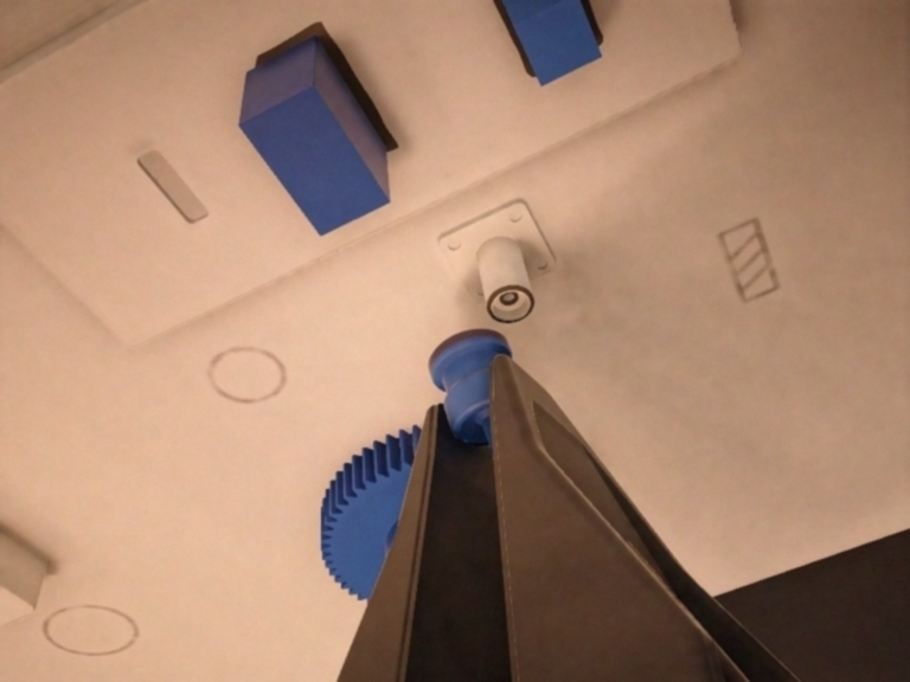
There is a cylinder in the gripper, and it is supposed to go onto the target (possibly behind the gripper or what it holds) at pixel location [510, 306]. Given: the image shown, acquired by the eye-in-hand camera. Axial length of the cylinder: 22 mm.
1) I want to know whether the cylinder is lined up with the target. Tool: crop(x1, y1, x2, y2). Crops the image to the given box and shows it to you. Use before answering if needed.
crop(360, 210, 620, 470)
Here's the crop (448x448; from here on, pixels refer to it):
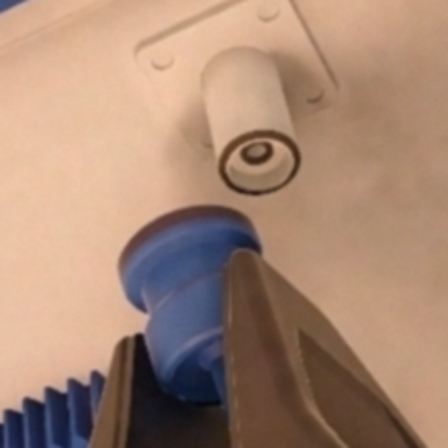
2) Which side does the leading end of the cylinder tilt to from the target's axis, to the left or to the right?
Left
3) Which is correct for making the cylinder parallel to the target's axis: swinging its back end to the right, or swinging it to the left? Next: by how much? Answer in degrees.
8 degrees left
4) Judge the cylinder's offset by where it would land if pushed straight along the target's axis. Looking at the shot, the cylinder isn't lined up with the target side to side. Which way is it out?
Left
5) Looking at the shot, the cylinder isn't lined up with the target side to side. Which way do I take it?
Right
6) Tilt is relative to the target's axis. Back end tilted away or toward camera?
away
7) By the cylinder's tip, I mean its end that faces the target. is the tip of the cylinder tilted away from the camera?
no
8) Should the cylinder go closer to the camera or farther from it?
Closer
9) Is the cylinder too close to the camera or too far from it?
Too far
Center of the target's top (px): [260, 165]
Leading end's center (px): [185, 249]
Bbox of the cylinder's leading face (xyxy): [115, 201, 254, 294]
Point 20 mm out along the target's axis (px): [292, 302]
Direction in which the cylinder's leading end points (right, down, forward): [-0.27, -0.75, 0.60]
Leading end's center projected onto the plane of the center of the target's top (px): [180, 221]
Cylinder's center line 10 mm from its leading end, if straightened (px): [197, 318]
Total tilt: 14 degrees
